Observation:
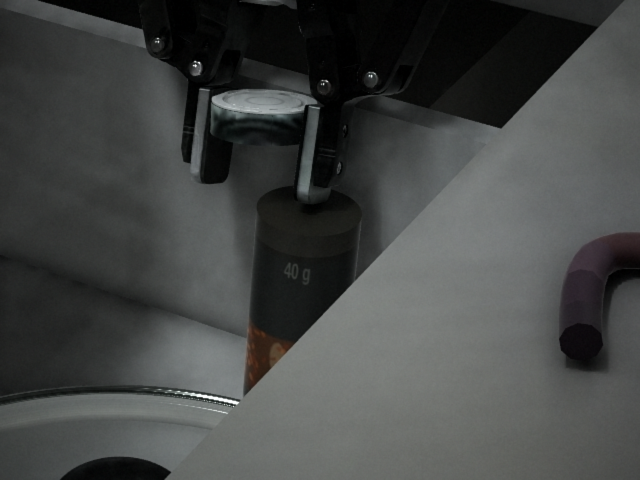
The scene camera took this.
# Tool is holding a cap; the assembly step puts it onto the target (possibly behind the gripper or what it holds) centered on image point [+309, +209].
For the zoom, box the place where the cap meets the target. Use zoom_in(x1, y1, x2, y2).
zoom_in(50, 50, 430, 430)
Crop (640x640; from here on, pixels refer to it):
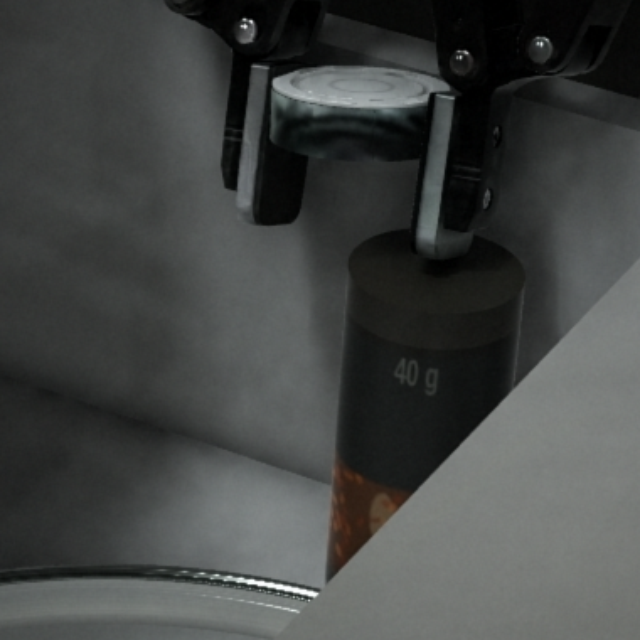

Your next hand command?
Swing the cap's upper end 2 deg right and 13 deg toward the camera, pivoting on its bottom. Shift the cap 19.9 mm right and 18.2 mm toward the camera. Then push it straight on.
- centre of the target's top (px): x=436, y=269
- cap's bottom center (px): x=359, y=140
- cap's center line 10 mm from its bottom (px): x=361, y=97
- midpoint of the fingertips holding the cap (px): x=351, y=244
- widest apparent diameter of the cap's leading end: 178 px
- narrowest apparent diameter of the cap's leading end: 41 px
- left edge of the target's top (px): x=346, y=261
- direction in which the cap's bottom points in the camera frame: [-0.05, 0.96, 0.29]
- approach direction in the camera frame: [-0.09, 0.87, 0.49]
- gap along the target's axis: 21.6 mm
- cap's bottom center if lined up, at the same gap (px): x=444, y=184
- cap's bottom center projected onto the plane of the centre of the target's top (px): x=352, y=224
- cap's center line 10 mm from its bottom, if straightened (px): x=362, y=100
